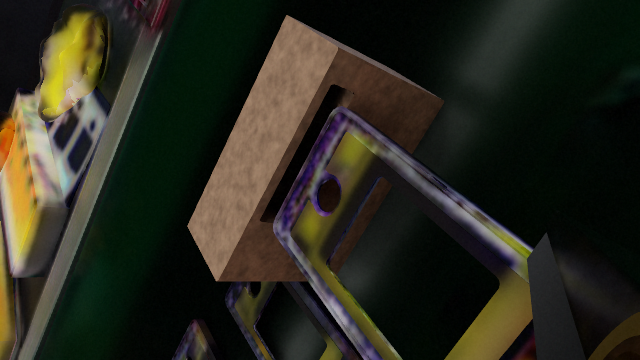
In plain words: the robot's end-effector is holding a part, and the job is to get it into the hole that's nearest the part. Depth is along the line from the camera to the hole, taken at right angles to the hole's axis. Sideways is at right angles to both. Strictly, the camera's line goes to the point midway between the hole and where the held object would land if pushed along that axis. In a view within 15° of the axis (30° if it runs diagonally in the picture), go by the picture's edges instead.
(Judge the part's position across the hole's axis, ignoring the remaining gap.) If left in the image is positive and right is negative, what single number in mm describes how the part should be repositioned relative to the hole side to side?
-2.1 mm
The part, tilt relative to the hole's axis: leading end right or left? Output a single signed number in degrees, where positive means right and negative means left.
0
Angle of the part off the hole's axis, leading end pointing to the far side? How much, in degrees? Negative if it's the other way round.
+1
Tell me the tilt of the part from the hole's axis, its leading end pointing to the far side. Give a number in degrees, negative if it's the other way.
+1
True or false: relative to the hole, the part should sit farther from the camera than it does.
True
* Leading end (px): (307, 169)
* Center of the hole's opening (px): (305, 159)
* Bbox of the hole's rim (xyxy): [258, 83, 355, 224]
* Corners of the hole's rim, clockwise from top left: (332, 83), (355, 93), (283, 224), (258, 221)
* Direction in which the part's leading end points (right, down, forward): [-0.51, -0.53, 0.68]
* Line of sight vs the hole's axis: 45°
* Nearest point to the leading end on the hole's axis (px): (313, 167)
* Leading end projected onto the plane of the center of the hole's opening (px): (299, 160)
